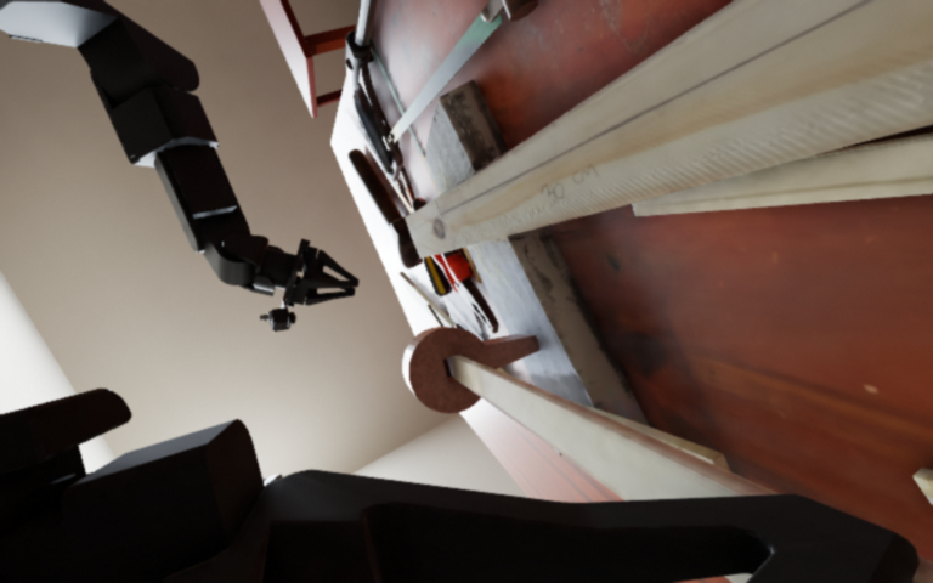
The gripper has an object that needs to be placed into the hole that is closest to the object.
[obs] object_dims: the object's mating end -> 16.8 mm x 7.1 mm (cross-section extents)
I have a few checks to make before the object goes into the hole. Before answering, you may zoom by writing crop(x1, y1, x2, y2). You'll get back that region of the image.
crop(390, 310, 520, 440)
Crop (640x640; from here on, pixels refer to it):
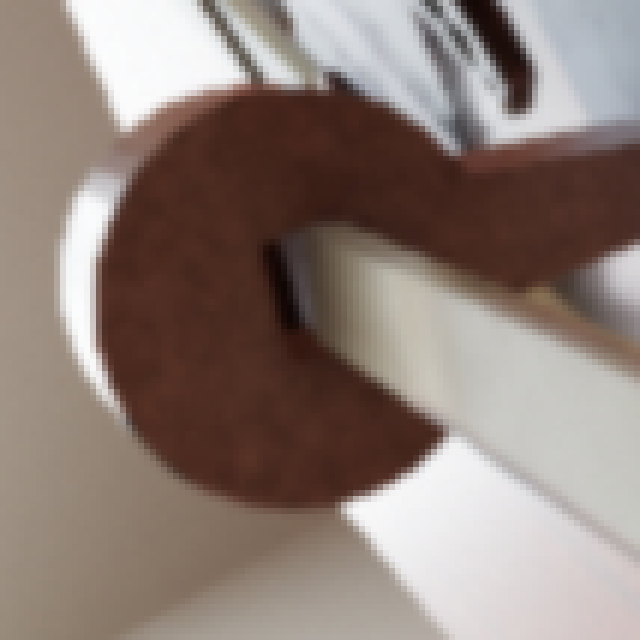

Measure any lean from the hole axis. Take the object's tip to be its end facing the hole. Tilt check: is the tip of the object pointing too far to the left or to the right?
right

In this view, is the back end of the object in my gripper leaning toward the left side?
Yes

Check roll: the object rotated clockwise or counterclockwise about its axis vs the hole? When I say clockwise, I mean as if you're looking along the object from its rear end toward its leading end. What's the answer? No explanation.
Clockwise

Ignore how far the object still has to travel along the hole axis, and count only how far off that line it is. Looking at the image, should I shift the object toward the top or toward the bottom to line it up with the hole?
Shift it toward the bottom of the image.

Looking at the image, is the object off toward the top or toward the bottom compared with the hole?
It's off toward the top of the image.

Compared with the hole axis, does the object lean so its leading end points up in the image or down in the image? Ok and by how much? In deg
1.0° up

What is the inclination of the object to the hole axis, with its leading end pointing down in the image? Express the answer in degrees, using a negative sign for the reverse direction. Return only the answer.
-1.0

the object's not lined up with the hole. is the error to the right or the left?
to the right

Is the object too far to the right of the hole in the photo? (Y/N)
Y
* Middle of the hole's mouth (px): [303, 296]
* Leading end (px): [330, 280]
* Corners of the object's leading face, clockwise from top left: [303, 226], [347, 221], [356, 334], [313, 340]
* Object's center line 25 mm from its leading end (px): [367, 302]
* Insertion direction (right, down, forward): [-0.25, 0.07, 0.97]
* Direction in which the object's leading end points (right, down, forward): [-0.22, 0.06, 0.97]
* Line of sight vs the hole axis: 13.9°

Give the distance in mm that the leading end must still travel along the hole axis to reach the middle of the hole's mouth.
Unclear from nearly end-on: roughly 0 to 23 mm. A look from the side would help.
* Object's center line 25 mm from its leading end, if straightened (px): [373, 299]
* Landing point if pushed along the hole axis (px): [330, 280]
